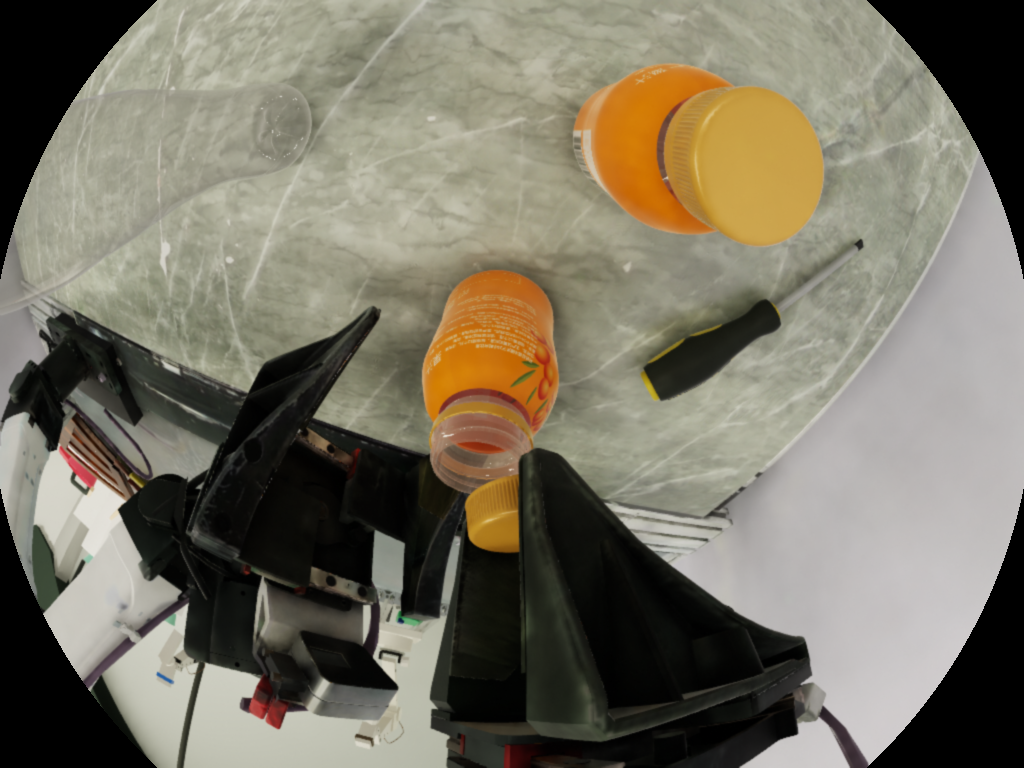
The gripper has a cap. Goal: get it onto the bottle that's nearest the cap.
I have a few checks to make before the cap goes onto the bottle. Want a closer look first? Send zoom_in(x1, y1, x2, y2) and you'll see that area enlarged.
zoom_in(370, 350, 630, 610)
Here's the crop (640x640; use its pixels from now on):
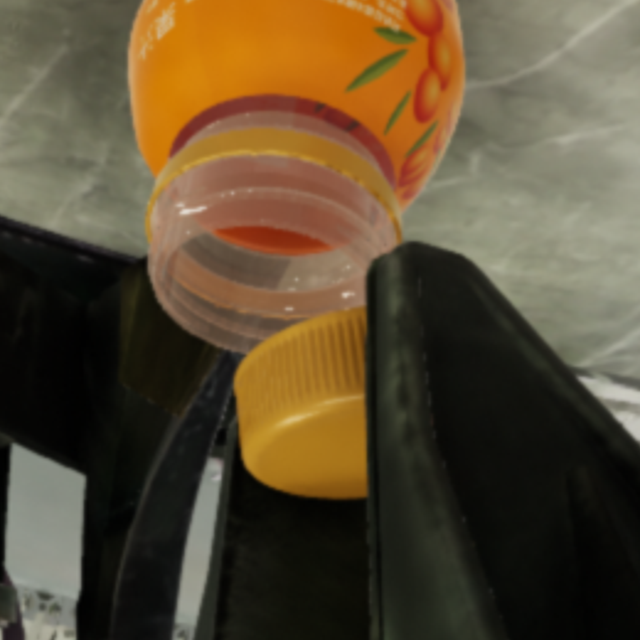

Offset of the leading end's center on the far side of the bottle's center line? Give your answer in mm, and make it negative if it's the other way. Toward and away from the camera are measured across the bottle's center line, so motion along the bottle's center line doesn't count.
+4.4

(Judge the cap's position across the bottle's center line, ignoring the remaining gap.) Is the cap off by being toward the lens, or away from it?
Away from the lens, 4.4 mm.

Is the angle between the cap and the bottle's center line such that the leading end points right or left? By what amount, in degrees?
10° left

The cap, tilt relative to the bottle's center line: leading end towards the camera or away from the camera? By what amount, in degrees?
5° towards

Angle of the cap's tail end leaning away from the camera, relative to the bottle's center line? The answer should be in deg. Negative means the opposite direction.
+5

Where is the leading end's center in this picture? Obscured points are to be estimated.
(373, 373)

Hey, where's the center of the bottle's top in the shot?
(265, 296)

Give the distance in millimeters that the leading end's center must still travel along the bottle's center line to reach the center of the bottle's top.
9.3 mm

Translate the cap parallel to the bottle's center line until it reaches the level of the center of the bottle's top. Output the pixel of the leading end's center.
(374, 322)
